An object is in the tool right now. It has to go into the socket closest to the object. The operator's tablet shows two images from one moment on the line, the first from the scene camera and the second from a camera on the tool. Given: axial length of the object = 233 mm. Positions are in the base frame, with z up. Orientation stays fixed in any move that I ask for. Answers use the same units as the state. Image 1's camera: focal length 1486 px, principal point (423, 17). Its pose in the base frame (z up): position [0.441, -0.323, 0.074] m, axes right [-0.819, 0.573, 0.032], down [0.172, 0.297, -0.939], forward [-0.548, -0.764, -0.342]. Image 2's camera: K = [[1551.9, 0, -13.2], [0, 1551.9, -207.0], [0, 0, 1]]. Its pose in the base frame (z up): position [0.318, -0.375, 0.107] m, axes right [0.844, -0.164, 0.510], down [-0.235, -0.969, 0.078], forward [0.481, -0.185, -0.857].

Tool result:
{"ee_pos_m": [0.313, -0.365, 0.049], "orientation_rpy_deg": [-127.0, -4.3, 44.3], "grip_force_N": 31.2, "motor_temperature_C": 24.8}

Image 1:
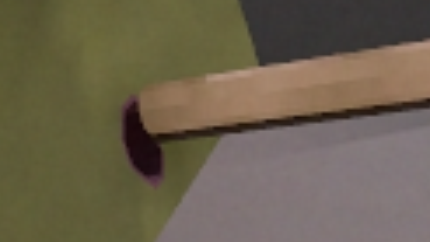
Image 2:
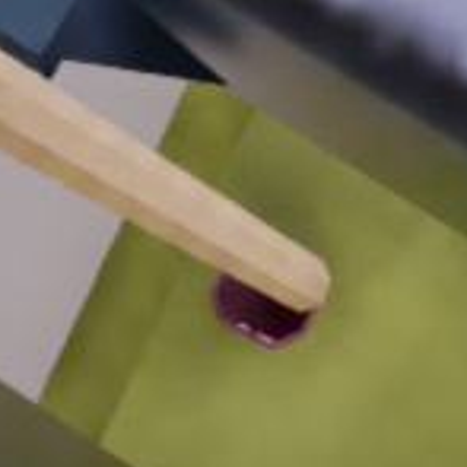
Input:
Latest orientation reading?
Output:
[-127.0, -4.3, 44.3]
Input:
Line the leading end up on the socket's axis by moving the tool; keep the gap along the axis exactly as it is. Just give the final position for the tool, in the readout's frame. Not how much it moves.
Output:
[0.311, -0.366, 0.046]
